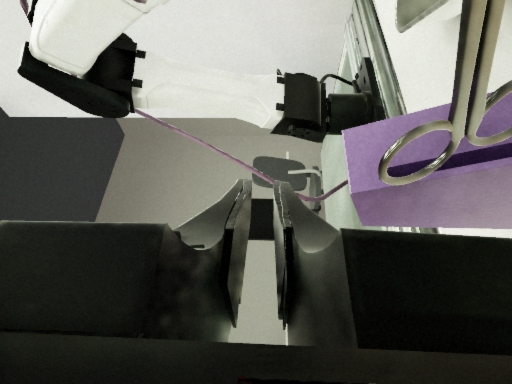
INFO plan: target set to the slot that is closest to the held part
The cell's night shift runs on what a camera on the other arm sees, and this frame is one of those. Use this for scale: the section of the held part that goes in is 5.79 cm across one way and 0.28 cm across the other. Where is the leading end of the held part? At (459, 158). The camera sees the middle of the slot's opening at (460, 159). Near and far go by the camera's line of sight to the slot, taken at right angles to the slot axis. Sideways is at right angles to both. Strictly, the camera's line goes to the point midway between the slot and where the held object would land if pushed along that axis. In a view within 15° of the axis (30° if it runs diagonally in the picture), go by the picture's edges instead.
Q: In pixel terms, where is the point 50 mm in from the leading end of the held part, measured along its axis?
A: (476, 48)
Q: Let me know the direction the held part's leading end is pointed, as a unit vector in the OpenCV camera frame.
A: [0.42, 0.44, 0.79]
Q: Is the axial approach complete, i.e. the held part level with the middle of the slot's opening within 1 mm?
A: no
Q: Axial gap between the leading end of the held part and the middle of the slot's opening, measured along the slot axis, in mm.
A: 8.7 mm
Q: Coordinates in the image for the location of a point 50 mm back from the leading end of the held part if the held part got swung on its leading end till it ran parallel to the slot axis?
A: (473, 41)
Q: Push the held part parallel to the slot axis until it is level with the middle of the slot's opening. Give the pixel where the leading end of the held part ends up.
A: (457, 171)
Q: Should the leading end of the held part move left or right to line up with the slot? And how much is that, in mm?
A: right, 0.5 mm
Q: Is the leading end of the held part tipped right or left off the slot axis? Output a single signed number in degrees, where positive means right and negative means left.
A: -1
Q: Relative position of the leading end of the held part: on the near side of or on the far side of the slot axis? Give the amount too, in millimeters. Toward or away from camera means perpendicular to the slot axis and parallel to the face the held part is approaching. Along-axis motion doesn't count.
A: near side, 5.4 mm
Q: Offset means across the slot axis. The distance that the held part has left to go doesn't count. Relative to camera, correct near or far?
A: Far
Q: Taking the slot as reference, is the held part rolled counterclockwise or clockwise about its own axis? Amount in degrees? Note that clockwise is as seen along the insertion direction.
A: counterclockwise, 18°
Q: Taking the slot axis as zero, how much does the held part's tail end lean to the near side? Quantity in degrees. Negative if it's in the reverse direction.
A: 3
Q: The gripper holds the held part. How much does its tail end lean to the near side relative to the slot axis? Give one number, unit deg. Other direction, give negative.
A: 3
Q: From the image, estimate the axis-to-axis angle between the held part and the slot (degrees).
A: 3°
